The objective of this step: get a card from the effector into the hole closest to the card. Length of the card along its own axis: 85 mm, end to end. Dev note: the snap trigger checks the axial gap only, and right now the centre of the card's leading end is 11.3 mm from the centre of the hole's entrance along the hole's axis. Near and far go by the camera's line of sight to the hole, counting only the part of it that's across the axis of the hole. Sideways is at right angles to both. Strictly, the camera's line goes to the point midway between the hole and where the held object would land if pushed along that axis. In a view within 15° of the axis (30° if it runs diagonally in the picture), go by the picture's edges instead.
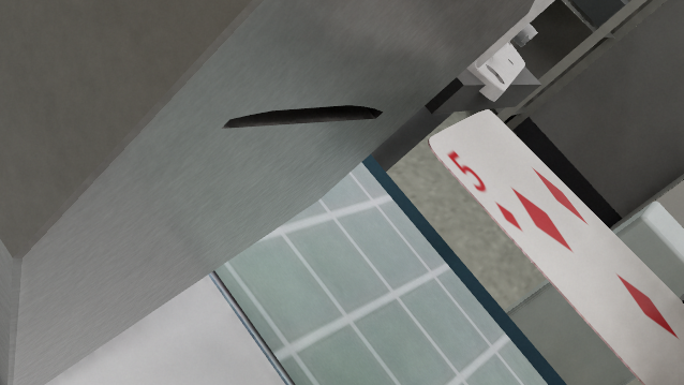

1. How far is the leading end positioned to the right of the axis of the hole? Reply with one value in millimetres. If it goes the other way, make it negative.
17

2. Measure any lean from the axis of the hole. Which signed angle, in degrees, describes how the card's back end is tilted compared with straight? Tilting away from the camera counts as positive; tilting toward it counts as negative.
+6°

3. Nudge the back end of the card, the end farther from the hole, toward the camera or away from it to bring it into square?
Toward the camera

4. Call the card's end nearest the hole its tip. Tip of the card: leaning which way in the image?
Left

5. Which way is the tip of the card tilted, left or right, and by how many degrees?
Left, 3 degrees

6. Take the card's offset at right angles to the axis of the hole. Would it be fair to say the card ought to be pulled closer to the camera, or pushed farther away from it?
pulled

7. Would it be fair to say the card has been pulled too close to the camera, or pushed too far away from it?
pushed

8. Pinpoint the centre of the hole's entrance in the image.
[318, 114]

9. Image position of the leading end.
[463, 120]

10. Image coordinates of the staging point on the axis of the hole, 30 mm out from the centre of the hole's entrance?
[439, 261]

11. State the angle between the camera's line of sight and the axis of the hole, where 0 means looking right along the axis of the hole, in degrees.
75°

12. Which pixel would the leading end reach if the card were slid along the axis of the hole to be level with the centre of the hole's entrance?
[422, 73]
